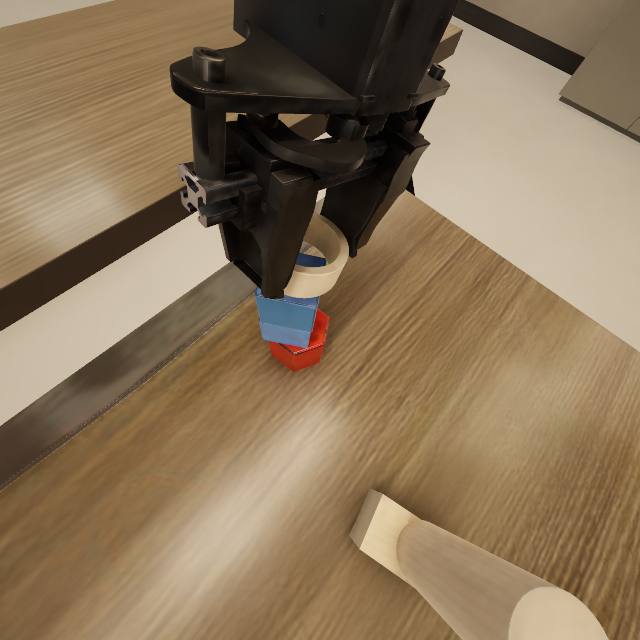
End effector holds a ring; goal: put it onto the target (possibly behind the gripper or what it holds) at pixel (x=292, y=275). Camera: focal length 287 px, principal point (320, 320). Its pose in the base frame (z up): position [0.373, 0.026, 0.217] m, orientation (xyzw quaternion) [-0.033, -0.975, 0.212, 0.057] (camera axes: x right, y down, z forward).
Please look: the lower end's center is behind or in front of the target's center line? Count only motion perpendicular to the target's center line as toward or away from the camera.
behind

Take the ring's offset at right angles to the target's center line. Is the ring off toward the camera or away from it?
away

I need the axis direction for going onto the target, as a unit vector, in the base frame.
[0.00, 0.00, -1.00]

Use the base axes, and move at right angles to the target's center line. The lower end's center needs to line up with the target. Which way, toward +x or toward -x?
+x

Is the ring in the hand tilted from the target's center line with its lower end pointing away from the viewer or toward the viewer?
toward

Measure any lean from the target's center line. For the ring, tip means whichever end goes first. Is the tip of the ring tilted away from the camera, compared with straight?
No

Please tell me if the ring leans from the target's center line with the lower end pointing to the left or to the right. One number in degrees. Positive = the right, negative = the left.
-11

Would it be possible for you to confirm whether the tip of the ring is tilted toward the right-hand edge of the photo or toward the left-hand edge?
It is tilted toward the left-hand edge.

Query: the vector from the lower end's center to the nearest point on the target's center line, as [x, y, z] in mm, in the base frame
[1.7, 1.7, 0.0]

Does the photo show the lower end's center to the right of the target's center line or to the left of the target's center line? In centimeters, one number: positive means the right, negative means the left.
0.16

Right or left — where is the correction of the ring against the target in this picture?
Left
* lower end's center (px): (295, 263)
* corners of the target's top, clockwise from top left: (269, 245), (327, 257), (316, 308), (252, 295)
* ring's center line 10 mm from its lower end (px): (300, 247)
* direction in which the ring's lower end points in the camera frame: [-0.29, 0.54, 0.79]
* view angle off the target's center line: 33°
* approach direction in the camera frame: [-0.10, 0.42, 0.90]
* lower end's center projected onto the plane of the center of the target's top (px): (295, 272)
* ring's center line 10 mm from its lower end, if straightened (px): (296, 249)
